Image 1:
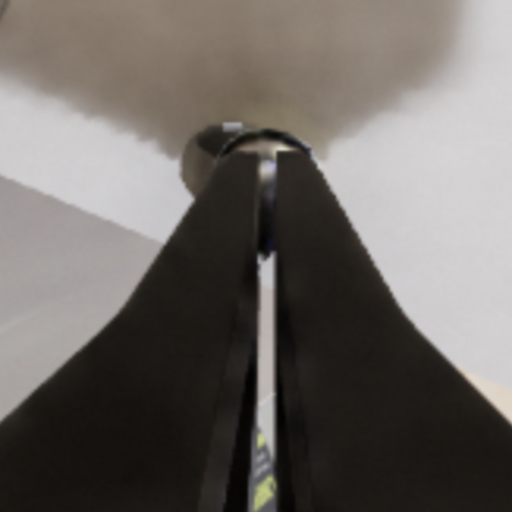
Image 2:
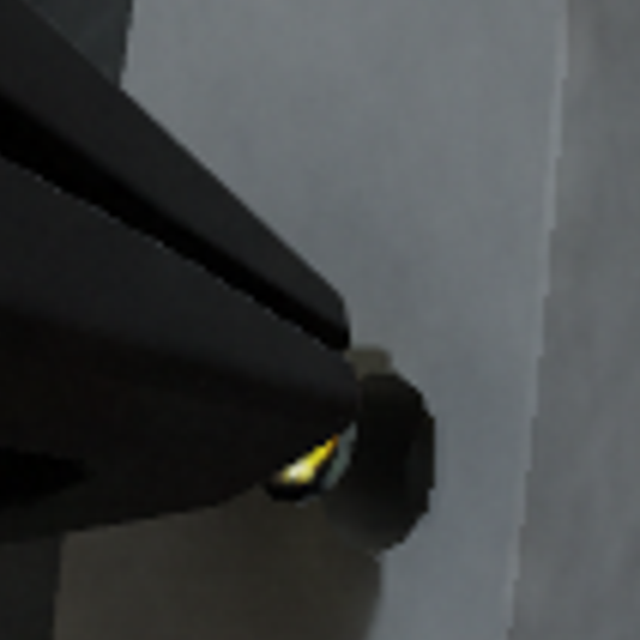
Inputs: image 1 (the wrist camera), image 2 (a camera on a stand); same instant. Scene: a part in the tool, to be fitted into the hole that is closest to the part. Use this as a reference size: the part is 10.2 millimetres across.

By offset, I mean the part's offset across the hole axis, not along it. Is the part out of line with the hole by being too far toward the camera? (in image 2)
No
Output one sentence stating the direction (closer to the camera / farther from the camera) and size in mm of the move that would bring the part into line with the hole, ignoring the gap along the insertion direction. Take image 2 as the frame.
Move it 3.5 mm closer to the camera.
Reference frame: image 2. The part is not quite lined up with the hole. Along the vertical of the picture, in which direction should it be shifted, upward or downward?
Downward
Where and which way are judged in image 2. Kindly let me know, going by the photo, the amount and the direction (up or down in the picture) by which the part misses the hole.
Up, 2.0 mm
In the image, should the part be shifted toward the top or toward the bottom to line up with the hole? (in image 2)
Toward the bottom
